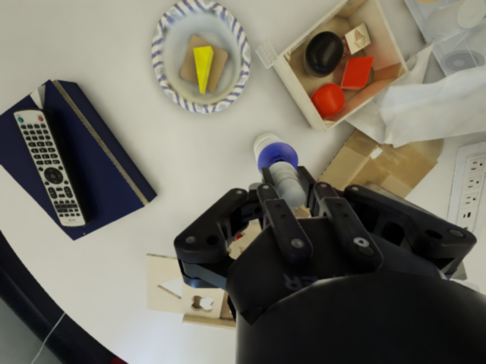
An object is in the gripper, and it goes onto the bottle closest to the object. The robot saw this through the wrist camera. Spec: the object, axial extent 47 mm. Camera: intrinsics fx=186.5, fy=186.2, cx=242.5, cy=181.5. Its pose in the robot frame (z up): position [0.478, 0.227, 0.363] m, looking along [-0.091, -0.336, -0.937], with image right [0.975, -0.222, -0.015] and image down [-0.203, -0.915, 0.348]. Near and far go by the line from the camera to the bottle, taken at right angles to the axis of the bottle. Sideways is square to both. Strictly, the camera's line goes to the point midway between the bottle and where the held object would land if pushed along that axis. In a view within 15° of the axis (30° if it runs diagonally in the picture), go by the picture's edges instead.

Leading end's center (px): (280, 175)
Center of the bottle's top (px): (280, 166)
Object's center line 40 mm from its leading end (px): (290, 193)
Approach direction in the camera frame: [0.01, -0.35, 0.94]
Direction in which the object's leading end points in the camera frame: [0.01, -0.36, 0.93]

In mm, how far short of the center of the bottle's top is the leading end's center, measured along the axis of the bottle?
Unclear from this far: roughly 28 to 51 mm. A closer look would settle it.
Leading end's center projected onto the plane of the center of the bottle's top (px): (274, 164)
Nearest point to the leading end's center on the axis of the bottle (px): (287, 178)

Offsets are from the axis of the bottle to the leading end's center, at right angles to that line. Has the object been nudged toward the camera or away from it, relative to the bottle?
Toward it

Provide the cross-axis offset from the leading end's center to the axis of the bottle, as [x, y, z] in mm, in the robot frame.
[5.9, -4.4, 0.0]

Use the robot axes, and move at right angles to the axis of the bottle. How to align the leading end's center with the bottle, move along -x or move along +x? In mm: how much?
+x, 5.9 mm

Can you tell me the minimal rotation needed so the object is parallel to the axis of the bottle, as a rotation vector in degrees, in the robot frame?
[-1, 0, 0]

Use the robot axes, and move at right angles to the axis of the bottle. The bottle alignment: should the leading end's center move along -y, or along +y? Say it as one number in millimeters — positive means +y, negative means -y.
-4.4

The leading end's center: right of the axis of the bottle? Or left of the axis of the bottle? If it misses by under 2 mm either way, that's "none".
Left
